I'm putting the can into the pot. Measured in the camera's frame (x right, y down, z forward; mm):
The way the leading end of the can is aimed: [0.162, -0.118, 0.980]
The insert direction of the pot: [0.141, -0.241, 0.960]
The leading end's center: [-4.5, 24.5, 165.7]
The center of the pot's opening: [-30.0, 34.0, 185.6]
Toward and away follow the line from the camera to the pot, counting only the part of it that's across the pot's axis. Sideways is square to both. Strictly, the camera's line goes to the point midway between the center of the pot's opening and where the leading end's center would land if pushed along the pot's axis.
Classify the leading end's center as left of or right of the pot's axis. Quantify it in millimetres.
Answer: right, 17.2 mm
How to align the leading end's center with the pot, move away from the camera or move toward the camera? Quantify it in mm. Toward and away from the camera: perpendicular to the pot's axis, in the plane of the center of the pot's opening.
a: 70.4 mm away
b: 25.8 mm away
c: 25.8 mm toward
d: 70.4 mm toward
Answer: b
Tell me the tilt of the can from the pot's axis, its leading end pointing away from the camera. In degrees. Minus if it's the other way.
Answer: 6
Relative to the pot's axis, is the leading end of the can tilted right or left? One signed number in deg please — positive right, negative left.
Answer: 5
